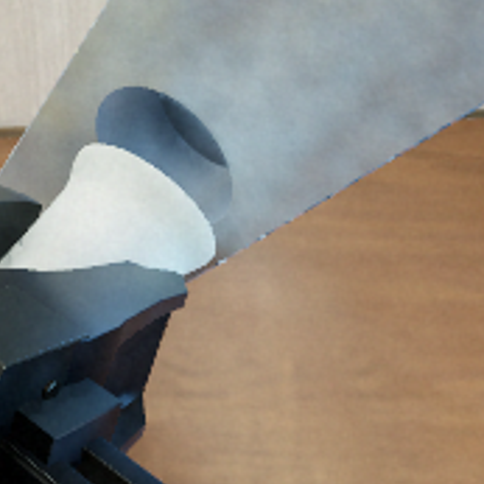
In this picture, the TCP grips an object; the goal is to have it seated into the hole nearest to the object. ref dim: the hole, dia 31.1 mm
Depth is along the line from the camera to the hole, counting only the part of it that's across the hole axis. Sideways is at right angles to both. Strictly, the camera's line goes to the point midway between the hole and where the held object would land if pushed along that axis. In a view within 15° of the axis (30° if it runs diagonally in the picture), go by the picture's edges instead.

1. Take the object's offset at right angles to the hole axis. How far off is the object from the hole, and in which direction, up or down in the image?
4.1 mm down
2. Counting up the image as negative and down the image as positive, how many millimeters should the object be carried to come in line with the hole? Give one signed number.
-4.1 mm
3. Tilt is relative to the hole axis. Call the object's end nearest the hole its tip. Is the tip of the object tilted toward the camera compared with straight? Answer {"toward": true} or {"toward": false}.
{"toward": true}
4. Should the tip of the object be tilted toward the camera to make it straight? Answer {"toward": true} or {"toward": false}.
{"toward": false}
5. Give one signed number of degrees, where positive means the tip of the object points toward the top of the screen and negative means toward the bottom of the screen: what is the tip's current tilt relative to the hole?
7
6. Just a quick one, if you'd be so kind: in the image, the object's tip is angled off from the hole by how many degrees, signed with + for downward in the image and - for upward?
-7°
